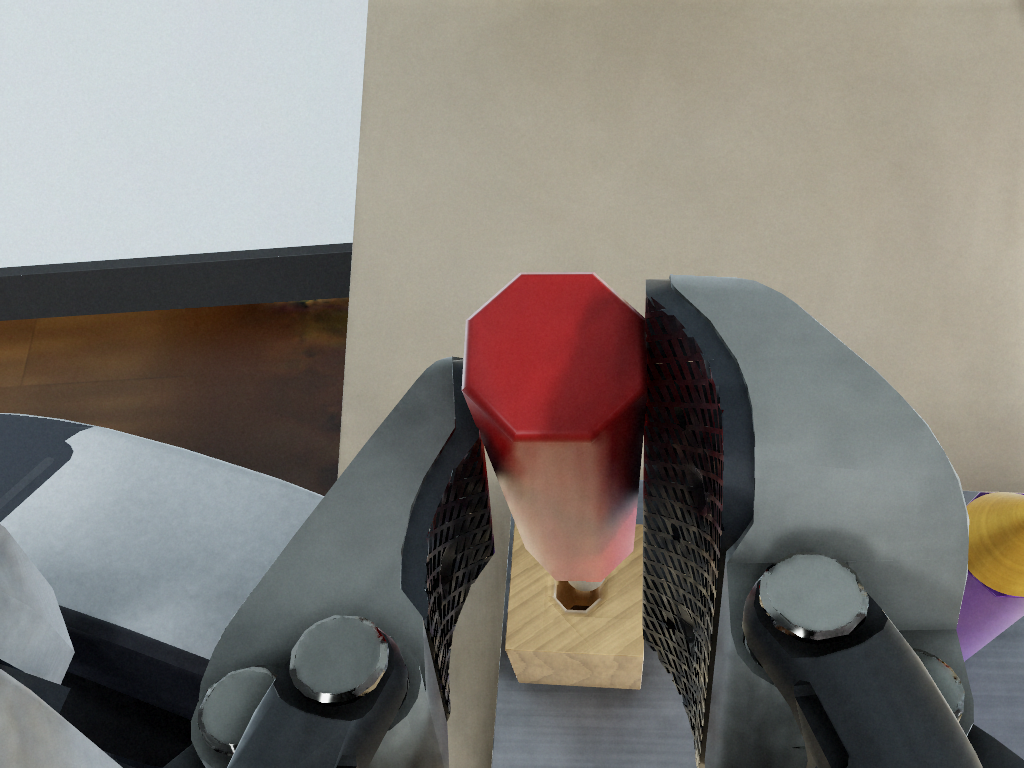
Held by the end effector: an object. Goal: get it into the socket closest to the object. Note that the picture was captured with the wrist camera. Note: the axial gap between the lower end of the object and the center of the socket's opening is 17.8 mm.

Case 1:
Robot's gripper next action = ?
Swing the object's rear end 7° to the far side, pivoting on its bottom. Move the object 2 mm left and 3 mm to the far side. Then slide it straight in.
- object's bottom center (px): [585, 571]
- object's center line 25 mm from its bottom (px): [582, 546]
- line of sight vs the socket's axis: 17°
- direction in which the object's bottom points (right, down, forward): [0.09, 0.35, 0.93]
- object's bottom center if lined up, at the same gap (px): [573, 560]
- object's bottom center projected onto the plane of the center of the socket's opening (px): [587, 595]
